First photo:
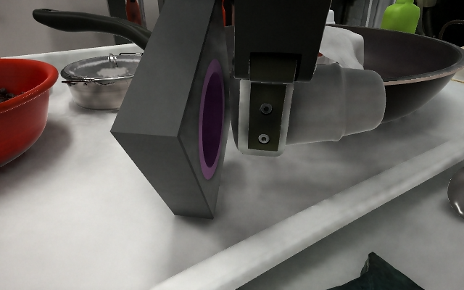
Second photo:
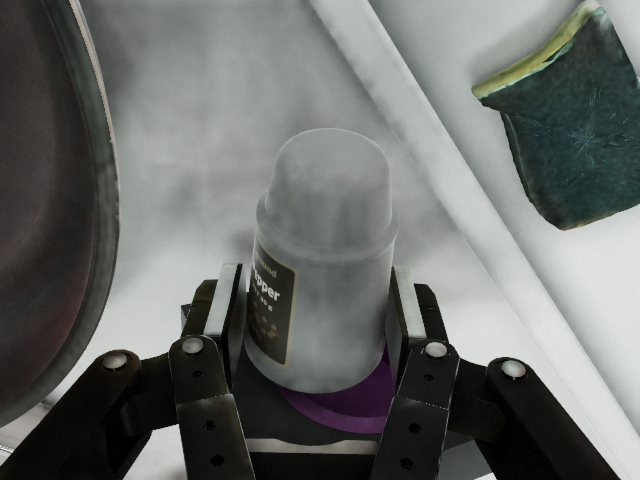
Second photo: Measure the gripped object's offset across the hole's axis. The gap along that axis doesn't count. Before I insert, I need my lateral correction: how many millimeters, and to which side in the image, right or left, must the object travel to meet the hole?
15.1 mm, right

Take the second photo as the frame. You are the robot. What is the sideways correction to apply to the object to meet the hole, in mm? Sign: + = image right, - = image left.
+15.1 mm

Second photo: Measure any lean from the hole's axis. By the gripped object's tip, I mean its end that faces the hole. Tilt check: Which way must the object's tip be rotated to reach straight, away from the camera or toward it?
The tip must be rotated 8° toward the camera.

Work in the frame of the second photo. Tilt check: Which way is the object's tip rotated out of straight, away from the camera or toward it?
The tip is rotated 8° away from the camera.

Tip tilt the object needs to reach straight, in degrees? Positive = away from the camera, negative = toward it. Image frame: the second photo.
-8°
